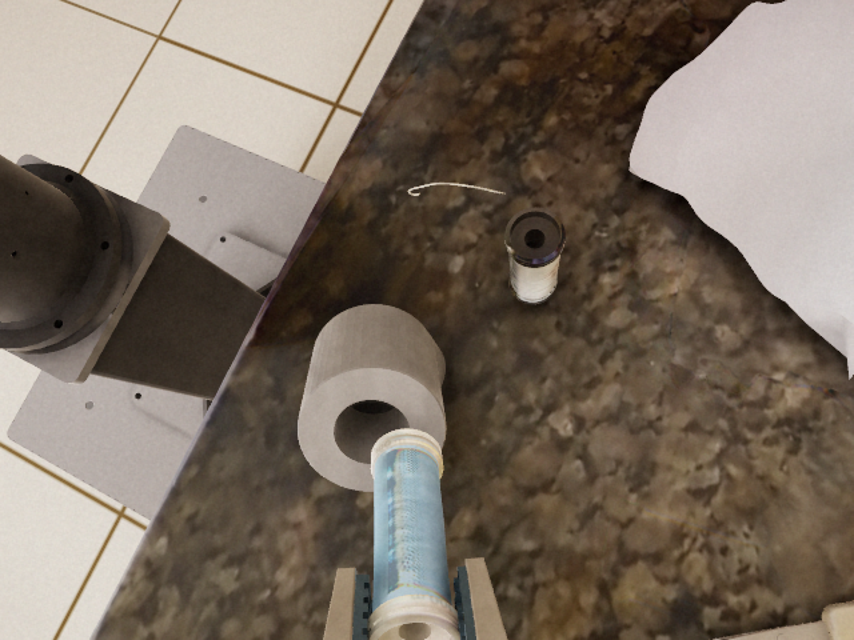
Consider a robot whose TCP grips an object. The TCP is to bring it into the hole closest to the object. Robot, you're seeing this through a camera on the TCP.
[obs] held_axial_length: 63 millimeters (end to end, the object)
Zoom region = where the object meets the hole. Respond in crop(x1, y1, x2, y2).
crop(180, 260, 560, 640)
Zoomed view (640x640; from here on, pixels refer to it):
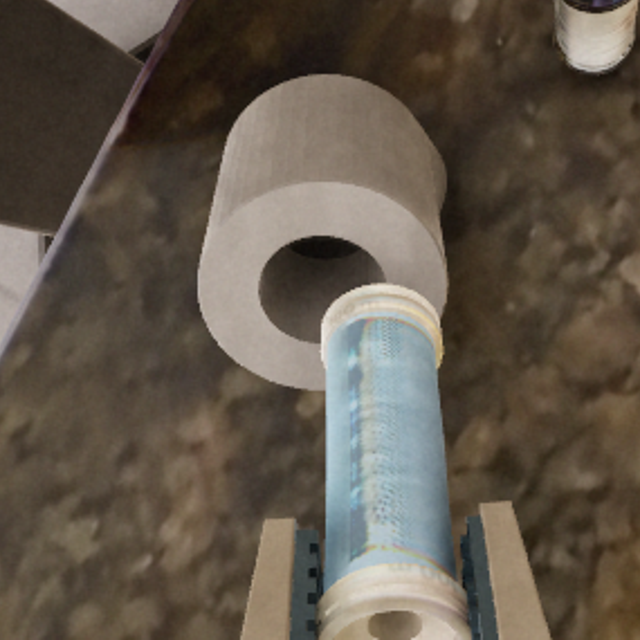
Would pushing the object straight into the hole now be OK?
No. Swing the object's back end 6.3° to the near side, pivoting on its leading end. Move the object 10.1 mm left. Then guide it straight in.
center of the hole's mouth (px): (323, 290)
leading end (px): (381, 328)
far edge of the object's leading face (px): (380, 372)
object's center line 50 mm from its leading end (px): (392, 580)
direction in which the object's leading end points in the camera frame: [-0.06, -0.50, 0.86]
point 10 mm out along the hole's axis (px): (322, 322)
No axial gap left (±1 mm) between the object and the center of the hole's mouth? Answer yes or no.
no
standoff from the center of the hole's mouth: 12.2 mm
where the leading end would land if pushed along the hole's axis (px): (379, 288)
